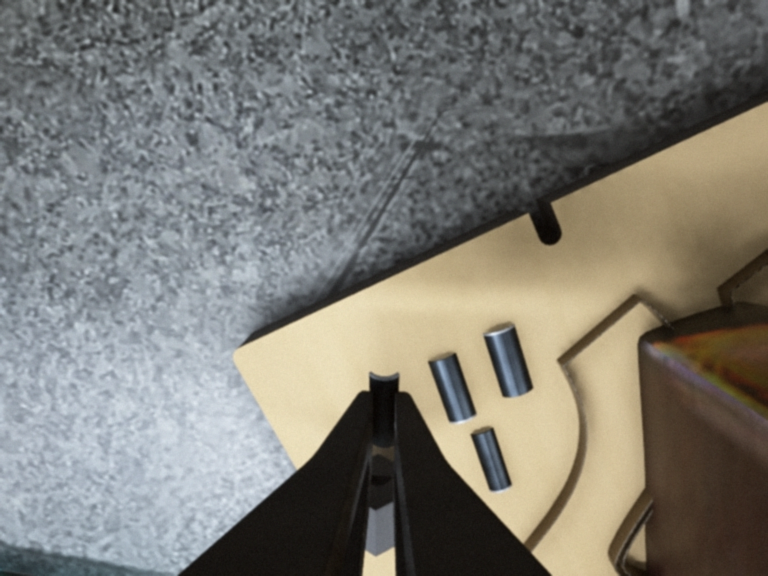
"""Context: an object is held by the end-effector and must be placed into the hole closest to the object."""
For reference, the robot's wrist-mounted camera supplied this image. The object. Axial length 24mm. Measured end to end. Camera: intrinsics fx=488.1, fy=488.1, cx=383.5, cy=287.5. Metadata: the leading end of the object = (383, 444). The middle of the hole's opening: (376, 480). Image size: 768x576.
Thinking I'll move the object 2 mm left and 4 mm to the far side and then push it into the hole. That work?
Not yet. That move goes the wrong way. Shift the object 2 mm left and 4 mm to the near side. Then push it straight in.
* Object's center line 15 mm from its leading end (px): (384, 403)
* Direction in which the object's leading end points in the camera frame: [0.00, 0.82, 0.57]
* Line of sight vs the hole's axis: 34°
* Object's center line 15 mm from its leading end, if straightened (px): (384, 402)
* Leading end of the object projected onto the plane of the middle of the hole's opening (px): (383, 465)
